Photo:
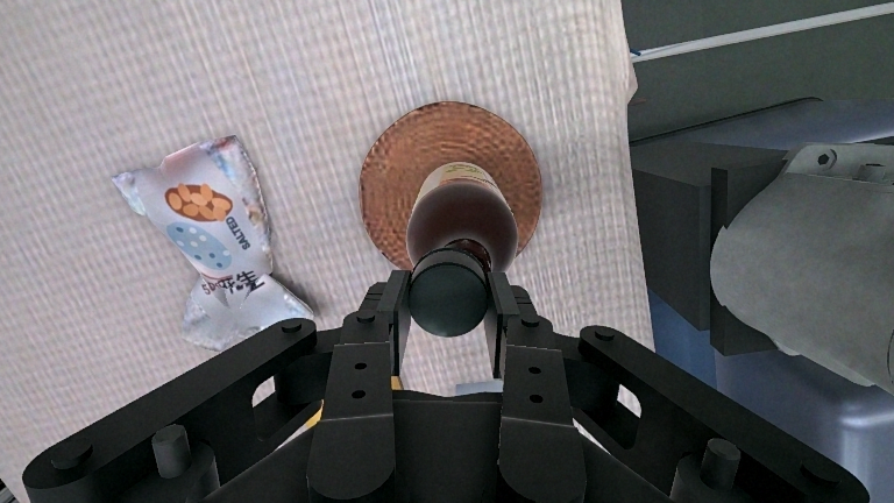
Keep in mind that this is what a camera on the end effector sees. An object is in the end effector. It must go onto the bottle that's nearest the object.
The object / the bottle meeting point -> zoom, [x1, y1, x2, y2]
[370, 190, 530, 350]
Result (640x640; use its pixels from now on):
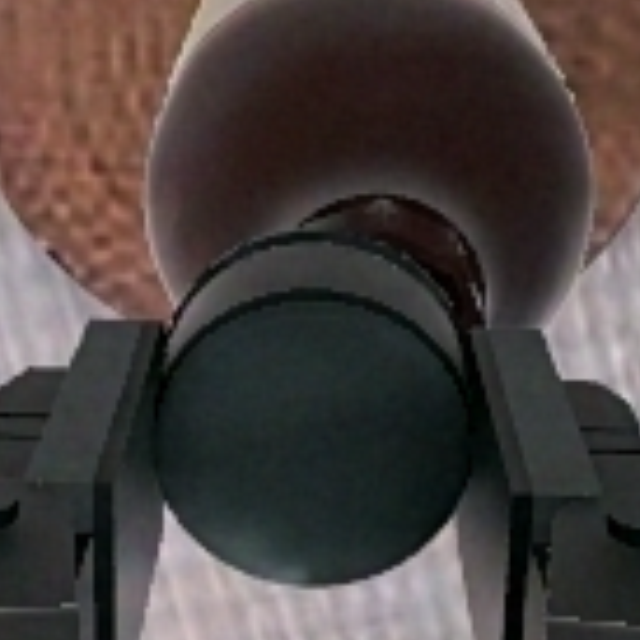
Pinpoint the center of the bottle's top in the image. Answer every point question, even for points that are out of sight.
(378,336)
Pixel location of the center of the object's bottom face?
(314,372)
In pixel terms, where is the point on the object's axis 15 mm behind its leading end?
(312,436)
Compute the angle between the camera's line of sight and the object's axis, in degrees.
22.3°
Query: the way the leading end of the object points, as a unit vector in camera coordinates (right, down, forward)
[0.02, -0.31, 0.95]
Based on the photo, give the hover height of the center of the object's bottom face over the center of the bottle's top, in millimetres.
17 mm
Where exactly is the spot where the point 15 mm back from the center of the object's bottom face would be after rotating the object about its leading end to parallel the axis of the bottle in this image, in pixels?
(313,434)
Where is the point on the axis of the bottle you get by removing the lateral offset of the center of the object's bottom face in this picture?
(382,395)
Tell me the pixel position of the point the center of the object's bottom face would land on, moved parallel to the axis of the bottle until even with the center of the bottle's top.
(316,314)
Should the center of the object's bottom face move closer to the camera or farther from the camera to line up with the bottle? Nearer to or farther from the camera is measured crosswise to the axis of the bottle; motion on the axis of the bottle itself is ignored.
Farther
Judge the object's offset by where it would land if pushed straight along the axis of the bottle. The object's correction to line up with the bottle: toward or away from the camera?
Away
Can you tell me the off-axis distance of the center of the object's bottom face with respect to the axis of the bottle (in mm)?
7 mm
